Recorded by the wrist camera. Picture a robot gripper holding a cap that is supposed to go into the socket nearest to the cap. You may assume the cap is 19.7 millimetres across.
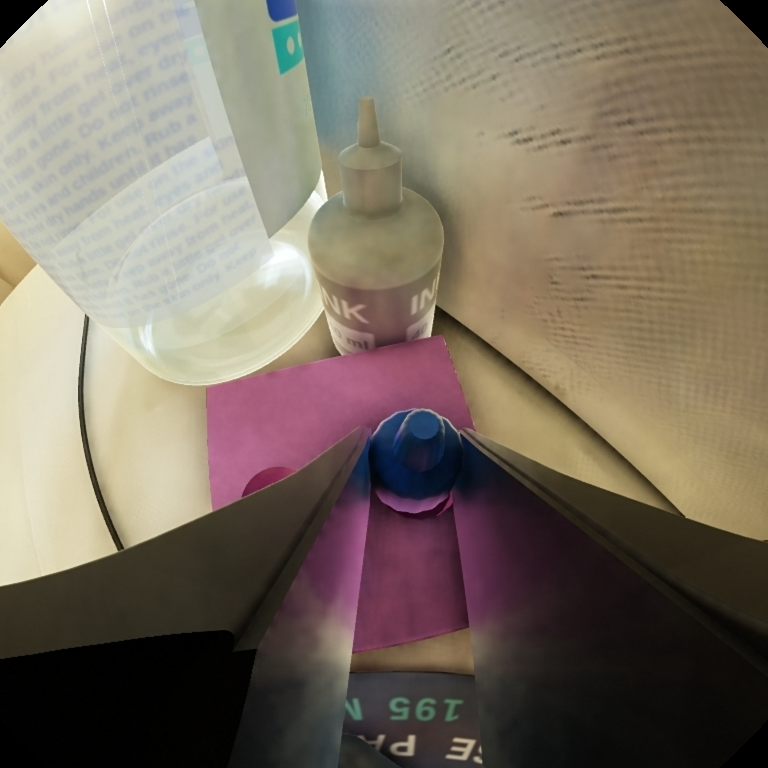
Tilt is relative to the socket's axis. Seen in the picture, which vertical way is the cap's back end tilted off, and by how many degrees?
Up, 2°

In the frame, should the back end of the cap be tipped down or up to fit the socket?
down

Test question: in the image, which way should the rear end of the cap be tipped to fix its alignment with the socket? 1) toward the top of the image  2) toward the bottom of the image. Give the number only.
2

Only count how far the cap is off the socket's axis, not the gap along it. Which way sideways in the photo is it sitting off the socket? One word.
left
